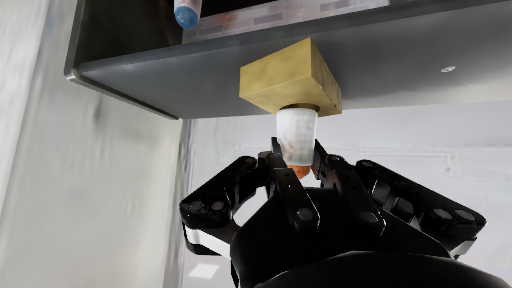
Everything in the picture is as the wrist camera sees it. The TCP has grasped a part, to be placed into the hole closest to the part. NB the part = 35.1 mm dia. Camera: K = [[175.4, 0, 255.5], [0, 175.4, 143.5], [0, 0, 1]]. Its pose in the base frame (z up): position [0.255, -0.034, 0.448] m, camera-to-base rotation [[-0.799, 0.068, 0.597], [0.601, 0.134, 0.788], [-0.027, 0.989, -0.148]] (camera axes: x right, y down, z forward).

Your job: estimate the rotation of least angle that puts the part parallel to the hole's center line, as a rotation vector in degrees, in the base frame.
[6, -6, 0]

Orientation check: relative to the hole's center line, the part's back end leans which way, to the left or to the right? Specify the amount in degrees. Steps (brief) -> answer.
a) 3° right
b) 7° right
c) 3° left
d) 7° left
Leading end at (296, 111)
50 mm back along its center line: (294, 167)
If it were straight, that would be at (296, 168)
The difference has a component of 2.7 px to the left
At about 1.19 px/mm, that's 2.7 / 1.19 = 2.3 mm
Its back end leans asin(2.3 / 50) = 3° that way, so its leading end points to the right
So: c

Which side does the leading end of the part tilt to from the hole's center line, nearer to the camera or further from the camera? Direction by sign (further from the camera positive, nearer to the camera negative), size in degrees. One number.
-8

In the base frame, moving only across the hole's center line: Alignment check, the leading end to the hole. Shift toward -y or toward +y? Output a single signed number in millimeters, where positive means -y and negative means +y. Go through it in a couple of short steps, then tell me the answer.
Move to the right ≈ 2.3 mm, along [-0.92, 0.40, 0.00]
Move further from the camera ≈ 6.0 mm, along [0.40, 0.92, 0.00]
y: 2.3 × 0.4 + 6.0 × 0.92 = 6.4 mm
So: -6.4

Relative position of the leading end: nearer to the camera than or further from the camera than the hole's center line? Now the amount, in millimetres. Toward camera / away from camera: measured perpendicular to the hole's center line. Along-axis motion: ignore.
Hard to tell from this view: somewhere between 8.0 mm nearer and 4.0 mm further. I'd look again from closer, or from another side.

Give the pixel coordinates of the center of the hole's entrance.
(299, 110)

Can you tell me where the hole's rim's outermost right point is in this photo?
(320, 109)

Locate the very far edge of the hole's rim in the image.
(299, 116)

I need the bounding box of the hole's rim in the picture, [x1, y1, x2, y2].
[279, 102, 320, 116]

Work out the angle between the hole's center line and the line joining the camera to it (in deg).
71°

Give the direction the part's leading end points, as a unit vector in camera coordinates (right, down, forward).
[0.04, -1.00, 0.00]

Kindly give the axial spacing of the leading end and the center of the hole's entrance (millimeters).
2.8 mm

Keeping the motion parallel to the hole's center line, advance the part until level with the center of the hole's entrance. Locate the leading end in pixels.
(296, 108)

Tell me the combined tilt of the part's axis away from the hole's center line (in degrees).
9°
